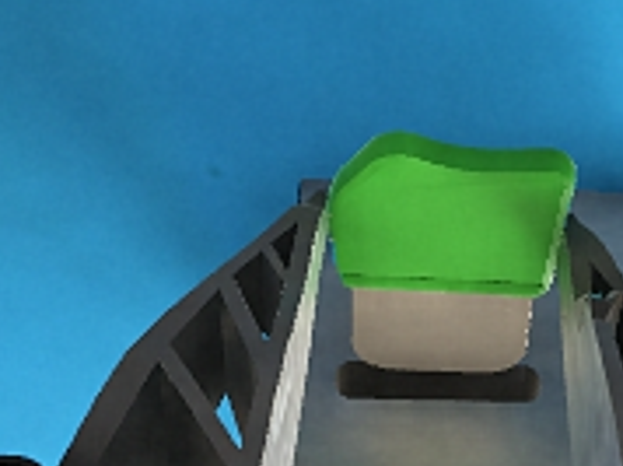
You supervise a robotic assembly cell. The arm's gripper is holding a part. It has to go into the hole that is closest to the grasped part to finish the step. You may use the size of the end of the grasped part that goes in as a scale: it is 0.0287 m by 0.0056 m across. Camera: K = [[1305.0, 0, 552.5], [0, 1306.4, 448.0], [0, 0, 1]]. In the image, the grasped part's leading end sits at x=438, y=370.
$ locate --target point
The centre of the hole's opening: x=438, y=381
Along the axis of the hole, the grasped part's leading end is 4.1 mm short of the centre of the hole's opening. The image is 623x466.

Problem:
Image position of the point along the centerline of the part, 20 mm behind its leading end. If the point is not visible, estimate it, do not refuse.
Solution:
x=443, y=290

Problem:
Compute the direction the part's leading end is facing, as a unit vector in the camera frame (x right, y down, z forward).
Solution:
[-0.11, 0.49, 0.87]

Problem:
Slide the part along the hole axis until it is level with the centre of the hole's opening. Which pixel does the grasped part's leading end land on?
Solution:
x=437, y=389

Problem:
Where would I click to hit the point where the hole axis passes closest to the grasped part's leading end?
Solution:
x=439, y=362

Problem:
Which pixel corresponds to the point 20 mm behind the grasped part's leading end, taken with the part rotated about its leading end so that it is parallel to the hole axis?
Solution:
x=444, y=266

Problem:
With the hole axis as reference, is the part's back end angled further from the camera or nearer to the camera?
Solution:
nearer

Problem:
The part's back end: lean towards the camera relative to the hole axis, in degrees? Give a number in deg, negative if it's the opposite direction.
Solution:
12.5

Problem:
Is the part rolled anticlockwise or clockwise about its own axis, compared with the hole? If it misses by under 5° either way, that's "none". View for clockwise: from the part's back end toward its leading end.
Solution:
none
